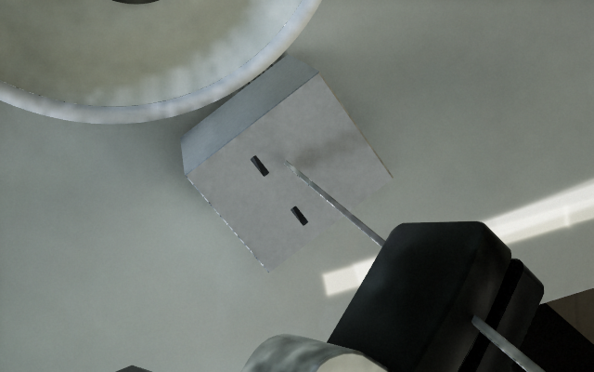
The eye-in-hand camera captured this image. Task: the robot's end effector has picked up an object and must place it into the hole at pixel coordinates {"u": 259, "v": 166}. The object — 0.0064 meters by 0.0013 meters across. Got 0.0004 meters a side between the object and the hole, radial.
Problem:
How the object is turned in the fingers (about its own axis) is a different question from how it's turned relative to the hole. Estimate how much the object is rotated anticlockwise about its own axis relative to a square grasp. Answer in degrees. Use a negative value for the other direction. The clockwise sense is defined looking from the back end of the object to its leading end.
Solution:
1

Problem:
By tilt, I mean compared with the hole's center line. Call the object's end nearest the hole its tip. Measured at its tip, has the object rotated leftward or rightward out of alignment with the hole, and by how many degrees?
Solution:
Leftward, 4°

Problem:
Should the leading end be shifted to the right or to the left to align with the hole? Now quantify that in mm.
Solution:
9.2 mm left

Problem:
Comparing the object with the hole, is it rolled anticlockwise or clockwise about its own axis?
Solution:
Anticlockwise

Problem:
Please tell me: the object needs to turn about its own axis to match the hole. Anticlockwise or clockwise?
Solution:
Clockwise

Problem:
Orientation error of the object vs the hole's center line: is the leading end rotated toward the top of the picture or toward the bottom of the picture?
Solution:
Down

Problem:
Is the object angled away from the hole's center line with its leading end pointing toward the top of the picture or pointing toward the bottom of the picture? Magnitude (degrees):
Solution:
3° down
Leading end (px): (289, 166)
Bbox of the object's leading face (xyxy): [282, 159, 297, 173]
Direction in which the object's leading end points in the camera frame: [-0.27, -0.24, 0.93]
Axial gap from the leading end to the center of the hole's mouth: 1.2 mm
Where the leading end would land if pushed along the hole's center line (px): (289, 165)
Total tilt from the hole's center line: 5°
